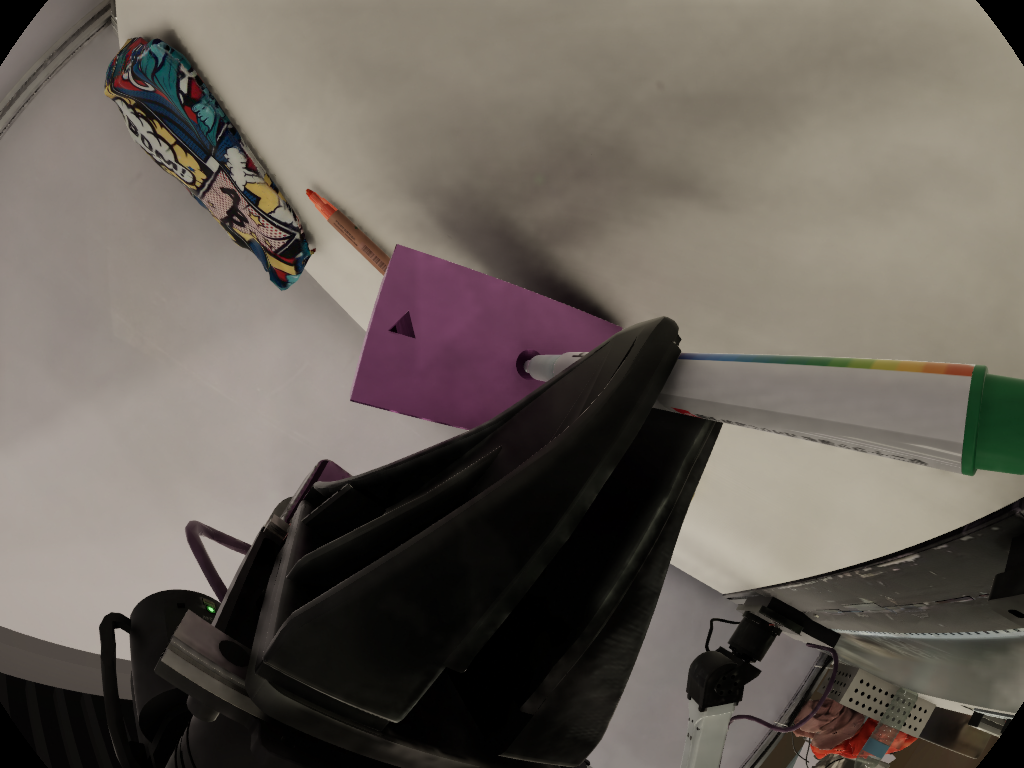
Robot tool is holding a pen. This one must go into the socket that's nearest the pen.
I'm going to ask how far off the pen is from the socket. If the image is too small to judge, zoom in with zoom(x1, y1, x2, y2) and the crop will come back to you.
zoom(480, 330, 600, 450)
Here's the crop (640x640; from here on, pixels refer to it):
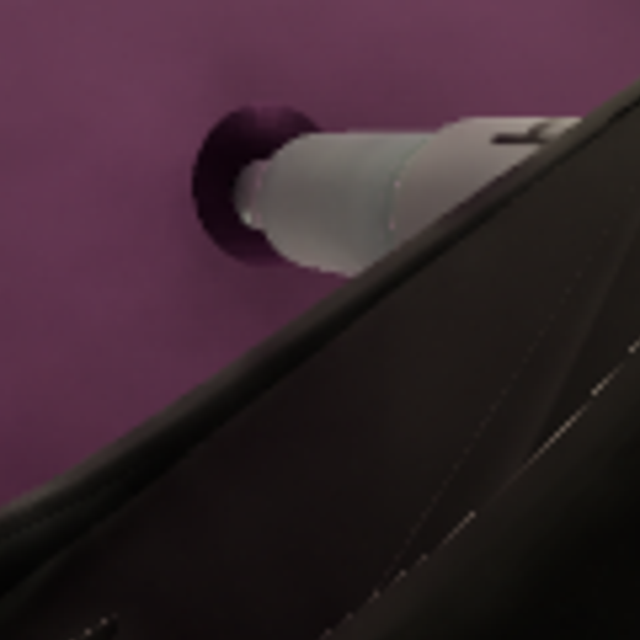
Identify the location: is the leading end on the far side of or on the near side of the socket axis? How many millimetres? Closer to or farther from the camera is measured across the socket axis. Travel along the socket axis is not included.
2 mm to the near side
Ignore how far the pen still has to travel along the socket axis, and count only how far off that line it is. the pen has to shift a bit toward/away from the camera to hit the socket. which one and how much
away, 2 mm
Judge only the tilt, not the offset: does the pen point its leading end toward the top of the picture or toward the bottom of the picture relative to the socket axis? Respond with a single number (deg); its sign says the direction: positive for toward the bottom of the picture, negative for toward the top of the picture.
-3
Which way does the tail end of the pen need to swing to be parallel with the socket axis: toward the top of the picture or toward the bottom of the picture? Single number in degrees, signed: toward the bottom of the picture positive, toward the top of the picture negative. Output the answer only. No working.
-3
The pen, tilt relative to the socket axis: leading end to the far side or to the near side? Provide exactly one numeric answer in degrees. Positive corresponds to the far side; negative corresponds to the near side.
+4
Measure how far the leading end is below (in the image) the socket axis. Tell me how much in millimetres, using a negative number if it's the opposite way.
0
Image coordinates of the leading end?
(243, 192)
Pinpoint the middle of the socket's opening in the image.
(267, 185)
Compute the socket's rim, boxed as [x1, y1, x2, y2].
[192, 103, 340, 267]
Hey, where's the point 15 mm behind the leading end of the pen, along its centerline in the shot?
(336, 201)
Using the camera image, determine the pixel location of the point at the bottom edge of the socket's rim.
(272, 267)
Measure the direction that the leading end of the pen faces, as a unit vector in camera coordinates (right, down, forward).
[-0.33, -0.08, 0.94]
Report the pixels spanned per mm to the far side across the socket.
14.1
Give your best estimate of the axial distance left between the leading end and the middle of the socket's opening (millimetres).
0
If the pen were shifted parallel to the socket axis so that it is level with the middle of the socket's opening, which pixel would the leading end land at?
(240, 192)
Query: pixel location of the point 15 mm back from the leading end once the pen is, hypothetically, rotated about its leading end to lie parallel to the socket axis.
(351, 186)
